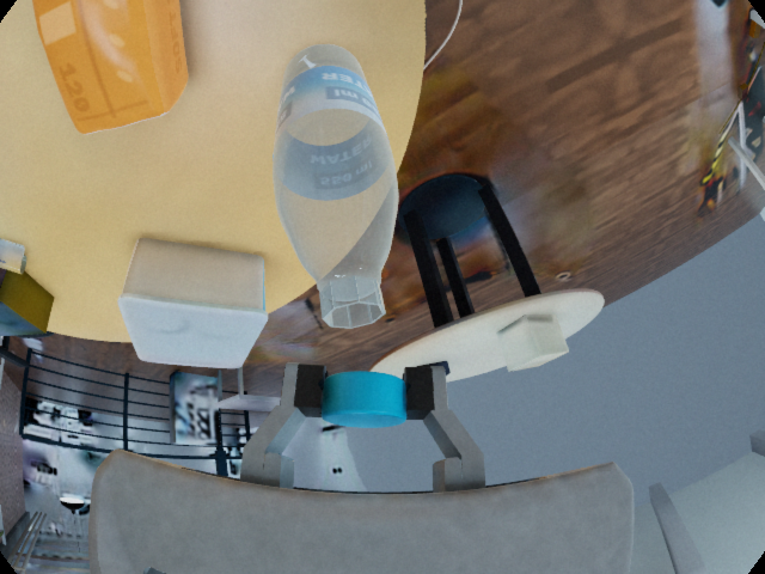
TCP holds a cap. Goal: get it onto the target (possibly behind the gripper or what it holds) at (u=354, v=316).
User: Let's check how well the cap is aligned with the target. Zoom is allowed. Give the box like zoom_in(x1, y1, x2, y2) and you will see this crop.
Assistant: zoom_in(280, 240, 490, 450)
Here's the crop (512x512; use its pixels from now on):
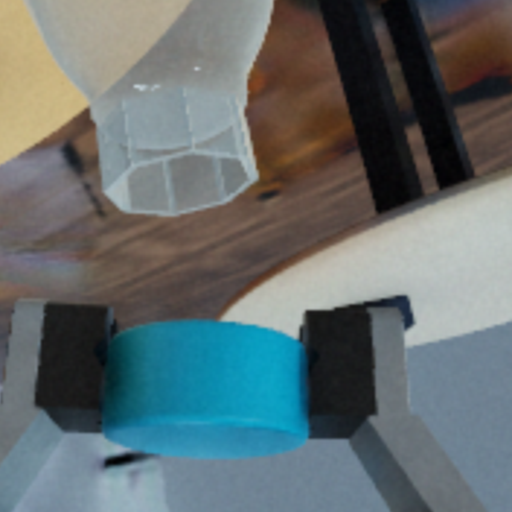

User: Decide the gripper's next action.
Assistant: Swing the cap's back end 11 degrees right and 6 degrees farther from the camera, pivoting on its leading end. Shift the cap 4.1 mm closer to the camera. Then push it straight on.
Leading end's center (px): (207,349)
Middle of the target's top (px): (182,185)
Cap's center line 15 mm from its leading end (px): (204,444)
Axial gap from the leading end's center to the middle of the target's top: 26.3 mm
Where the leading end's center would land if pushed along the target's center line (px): (181,195)
